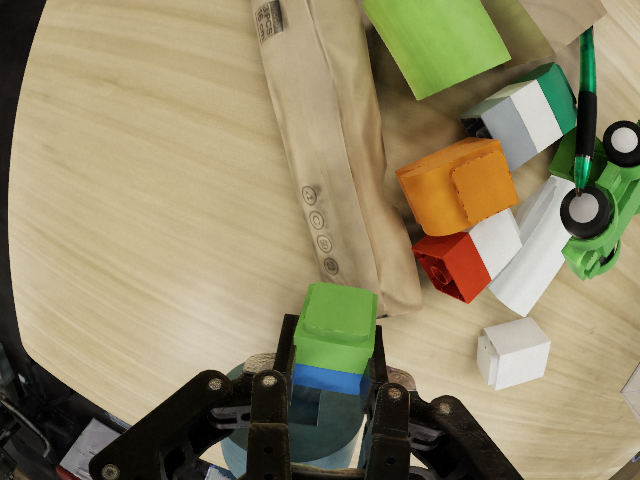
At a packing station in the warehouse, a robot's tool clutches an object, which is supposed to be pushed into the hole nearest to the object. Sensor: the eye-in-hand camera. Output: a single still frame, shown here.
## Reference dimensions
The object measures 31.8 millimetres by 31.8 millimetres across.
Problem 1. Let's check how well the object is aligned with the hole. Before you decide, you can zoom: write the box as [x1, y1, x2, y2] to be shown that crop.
[230, 230, 460, 460]
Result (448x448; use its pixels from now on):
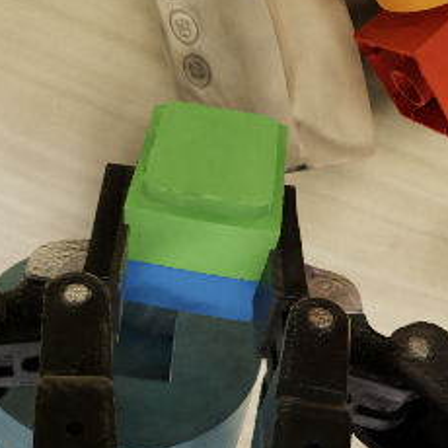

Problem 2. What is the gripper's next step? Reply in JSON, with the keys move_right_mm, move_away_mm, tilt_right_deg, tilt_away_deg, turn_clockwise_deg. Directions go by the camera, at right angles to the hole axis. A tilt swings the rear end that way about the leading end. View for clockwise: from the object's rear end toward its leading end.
{"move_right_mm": -19.3, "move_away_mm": -6.7, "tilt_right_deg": 1, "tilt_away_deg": 16, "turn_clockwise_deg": -5}

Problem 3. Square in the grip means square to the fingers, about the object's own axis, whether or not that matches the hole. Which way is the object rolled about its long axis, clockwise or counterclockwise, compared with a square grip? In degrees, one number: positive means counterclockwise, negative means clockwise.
-5.3

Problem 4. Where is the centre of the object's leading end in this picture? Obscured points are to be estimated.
(196, 260)

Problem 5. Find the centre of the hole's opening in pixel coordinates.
(116, 329)

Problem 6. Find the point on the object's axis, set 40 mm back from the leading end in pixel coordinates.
(213, 158)

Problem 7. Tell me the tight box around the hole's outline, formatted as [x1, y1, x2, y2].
[44, 282, 179, 382]

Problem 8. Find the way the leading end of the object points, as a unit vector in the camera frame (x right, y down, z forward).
[-0.06, 0.82, 0.58]

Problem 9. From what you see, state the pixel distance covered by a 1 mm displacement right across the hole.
3.7

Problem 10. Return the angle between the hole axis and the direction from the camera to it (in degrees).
42.2 degrees

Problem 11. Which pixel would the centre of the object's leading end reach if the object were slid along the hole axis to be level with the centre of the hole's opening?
(187, 320)

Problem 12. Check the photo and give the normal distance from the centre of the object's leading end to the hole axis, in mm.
20.4 mm
